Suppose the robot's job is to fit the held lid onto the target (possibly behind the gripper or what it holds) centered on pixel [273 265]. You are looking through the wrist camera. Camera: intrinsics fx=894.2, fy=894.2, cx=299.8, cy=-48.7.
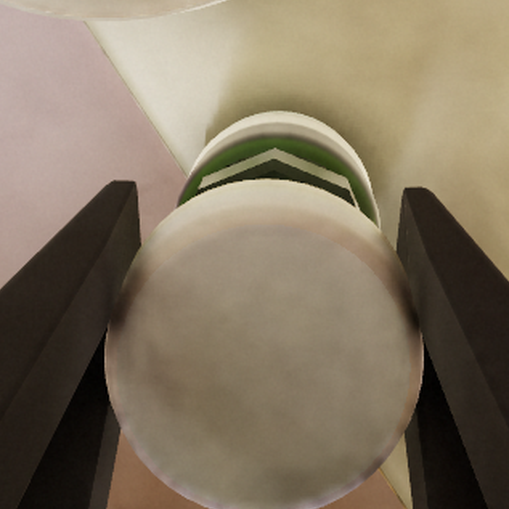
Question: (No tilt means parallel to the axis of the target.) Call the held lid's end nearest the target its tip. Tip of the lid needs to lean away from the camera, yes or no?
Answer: Yes
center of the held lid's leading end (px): [266, 324]
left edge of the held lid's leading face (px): [117, 312]
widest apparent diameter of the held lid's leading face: 297 px
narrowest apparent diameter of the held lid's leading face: 288 px
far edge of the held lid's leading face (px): [254, 467]
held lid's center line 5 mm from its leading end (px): [265, 347]
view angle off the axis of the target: 19 degrees
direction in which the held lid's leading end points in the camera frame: [-0.01, -0.07, 1.00]
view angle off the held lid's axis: 26 degrees
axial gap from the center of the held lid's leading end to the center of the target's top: 17.5 mm
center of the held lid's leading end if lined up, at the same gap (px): [268, 321]
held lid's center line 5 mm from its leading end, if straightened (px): [264, 344]
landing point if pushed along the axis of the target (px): [271, 267]
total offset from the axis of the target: 0.4 mm
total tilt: 4 degrees
